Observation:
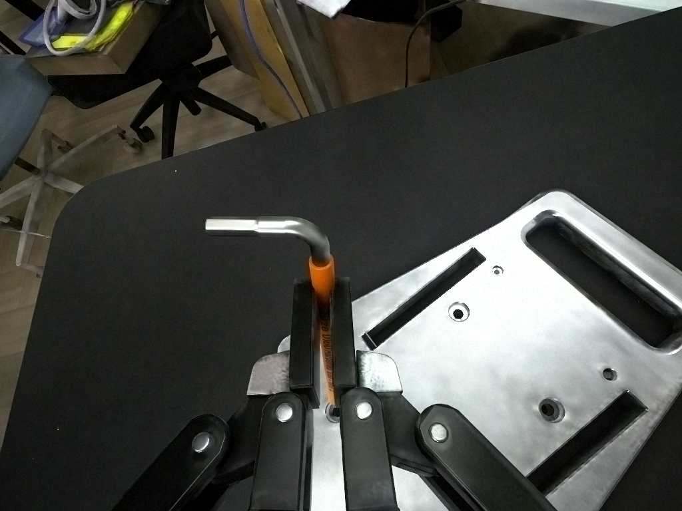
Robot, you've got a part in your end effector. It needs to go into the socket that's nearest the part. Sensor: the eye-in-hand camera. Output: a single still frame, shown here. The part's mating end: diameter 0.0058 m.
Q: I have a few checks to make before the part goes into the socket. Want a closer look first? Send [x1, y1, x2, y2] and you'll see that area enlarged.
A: [290, 370, 390, 470]
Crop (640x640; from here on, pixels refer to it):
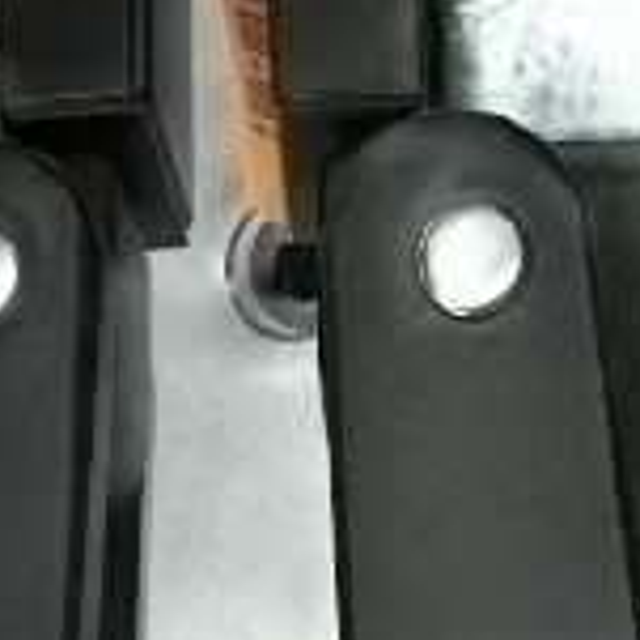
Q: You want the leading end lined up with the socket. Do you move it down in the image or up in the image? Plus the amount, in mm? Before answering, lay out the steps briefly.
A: Leading end at (292, 220), socket at (289, 267)
Gap along the axis ≈ 2.9 mm
Pushed straight in, it lands at (299, 220)
Its miss has a component of 47.3 px up in the image
Scale that way ≈ 11.22 px/mm
Offset = 47.3 / 11.22 = 4.2 mm
Answer: down, 4.2 mm
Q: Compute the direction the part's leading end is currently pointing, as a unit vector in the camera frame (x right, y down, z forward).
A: [0.02, 0.64, 0.77]
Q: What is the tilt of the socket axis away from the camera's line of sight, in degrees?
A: 15 degrees
